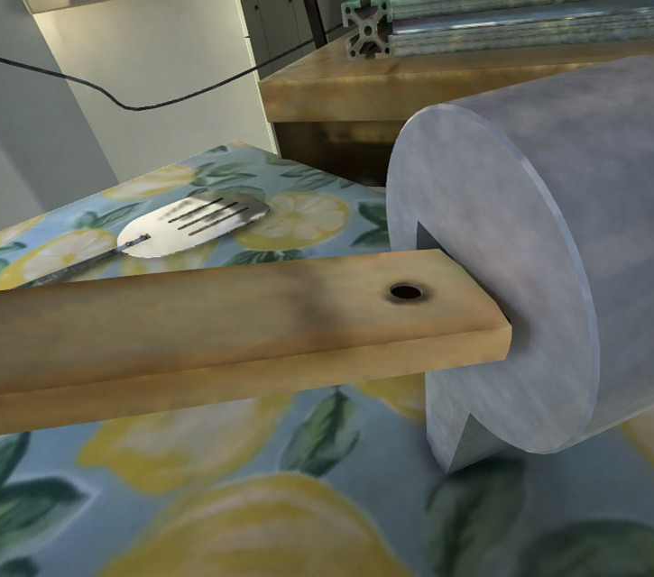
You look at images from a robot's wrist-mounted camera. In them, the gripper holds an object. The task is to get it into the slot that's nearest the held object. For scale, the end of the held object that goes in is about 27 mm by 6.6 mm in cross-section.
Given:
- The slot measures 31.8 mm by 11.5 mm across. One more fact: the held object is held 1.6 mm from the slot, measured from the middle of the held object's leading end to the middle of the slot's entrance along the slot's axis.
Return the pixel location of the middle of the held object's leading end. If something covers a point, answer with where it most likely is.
(475, 295)
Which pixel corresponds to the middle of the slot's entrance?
(454, 285)
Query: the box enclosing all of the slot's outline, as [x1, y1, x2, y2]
[416, 222, 509, 358]
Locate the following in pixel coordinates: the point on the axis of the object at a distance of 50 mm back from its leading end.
(161, 332)
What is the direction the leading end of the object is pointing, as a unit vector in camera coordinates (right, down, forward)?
[0.98, -0.10, 0.19]
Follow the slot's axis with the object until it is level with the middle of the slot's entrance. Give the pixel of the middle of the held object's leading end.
(483, 292)
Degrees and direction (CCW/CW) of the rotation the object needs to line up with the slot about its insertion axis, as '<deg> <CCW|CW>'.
11 CW
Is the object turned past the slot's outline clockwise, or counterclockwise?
counterclockwise
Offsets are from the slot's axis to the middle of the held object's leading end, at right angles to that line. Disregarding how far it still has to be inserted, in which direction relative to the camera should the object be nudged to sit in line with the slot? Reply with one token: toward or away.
away
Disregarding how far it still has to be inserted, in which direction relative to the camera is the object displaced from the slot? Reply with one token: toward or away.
toward
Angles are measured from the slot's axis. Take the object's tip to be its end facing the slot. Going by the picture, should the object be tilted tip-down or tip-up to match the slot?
tip-up
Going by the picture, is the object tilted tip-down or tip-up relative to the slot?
tip-down
